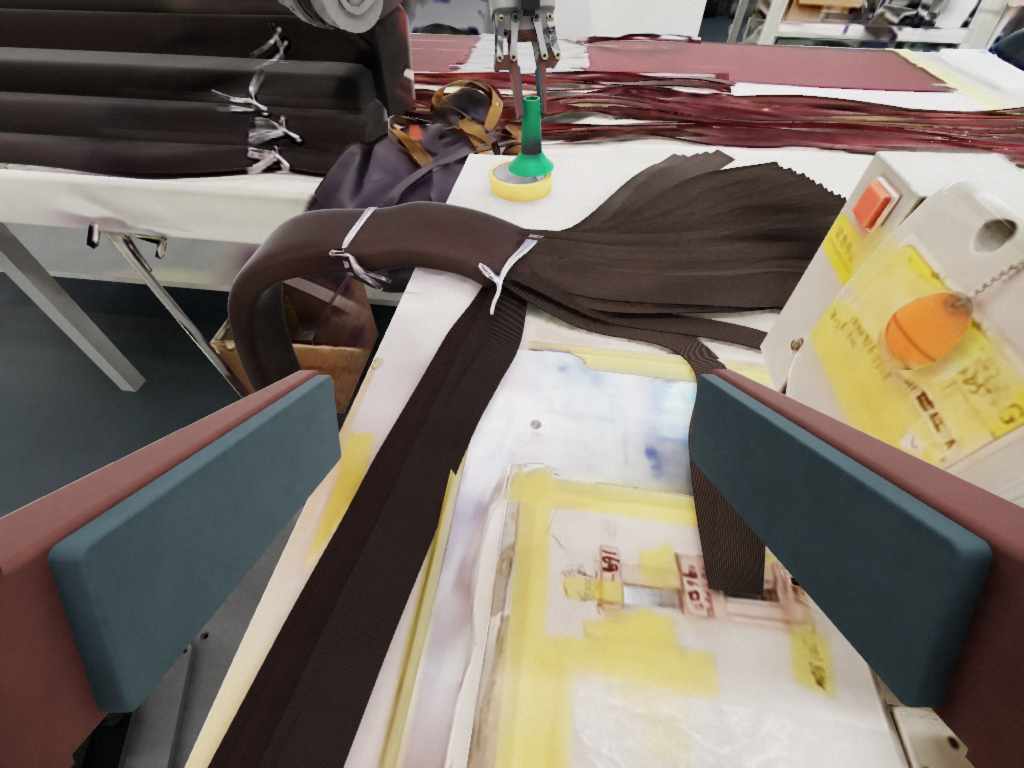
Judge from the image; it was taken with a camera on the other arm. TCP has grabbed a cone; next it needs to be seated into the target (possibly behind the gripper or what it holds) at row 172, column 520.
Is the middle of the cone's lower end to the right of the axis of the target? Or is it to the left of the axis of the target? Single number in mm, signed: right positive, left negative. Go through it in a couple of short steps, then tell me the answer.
Leading end at (531, 167), target at (520, 172)
Gap along the axis ≈ 4.4 mm
Pushed straight in, it lands at (530, 170)
Its miss has a component of 10.9 px right
Scale that way ≈ 0.65 px/mm
Offset = 10.9 / 0.65 = 16.8 mm
Answer: 16.8
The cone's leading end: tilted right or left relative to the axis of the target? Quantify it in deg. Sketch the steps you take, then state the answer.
Leading end at (531, 167)
50 mm back along its center line: (531, 132)
If it were straight, that would be at (532, 132)
The difference has a component of 1.2 px left
At about 0.69 px/mm, that's 1.2 / 0.69 = 1.7 mm
Its rear end leans asin(1.7 / 50) = 2° that way, so its leading end points right
Answer: Right, 2 deg
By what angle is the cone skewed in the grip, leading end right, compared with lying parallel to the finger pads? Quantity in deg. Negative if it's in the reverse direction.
1
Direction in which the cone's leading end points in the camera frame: [0.03, 0.69, 0.73]
